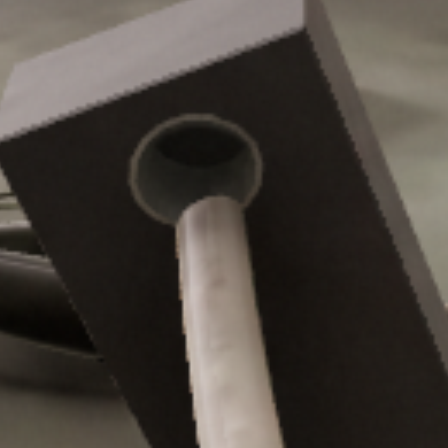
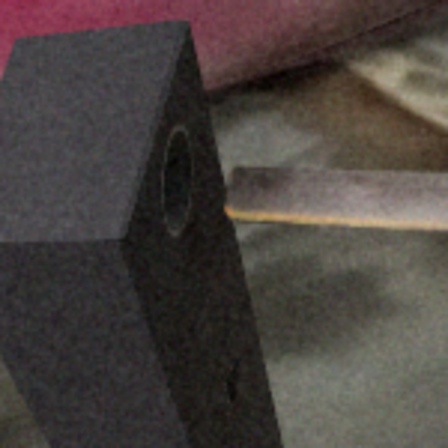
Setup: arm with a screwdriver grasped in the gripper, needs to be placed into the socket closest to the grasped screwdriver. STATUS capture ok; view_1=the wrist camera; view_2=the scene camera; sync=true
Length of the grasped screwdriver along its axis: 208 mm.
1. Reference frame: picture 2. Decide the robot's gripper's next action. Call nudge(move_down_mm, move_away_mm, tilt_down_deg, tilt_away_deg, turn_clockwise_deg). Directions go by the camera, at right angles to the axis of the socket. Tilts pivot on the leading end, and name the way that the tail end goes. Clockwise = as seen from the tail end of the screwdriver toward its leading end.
nudge(-1.2, -1.7, -5, -10, 0)
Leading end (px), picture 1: (209,216)
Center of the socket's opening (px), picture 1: (196,172)
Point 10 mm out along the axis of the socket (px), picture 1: (189,231)
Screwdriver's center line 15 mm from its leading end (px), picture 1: (228,341)
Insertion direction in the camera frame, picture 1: [-0.09, -0.56, 0.82]
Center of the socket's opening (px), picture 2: (178,181)
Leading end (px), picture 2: (224,193)
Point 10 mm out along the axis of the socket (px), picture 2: (292,175)
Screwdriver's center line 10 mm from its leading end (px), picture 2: (341,198)
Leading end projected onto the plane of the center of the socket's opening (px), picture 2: (183,195)
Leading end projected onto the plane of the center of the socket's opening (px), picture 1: (211,195)

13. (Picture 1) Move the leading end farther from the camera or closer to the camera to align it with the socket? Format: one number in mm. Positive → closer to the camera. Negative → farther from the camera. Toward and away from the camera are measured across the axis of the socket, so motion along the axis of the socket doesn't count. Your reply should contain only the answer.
1.6

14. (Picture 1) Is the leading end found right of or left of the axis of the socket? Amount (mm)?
1.3 mm right

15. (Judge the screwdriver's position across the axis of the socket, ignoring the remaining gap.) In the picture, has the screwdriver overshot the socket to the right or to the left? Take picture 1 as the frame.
It has overshot to the right.
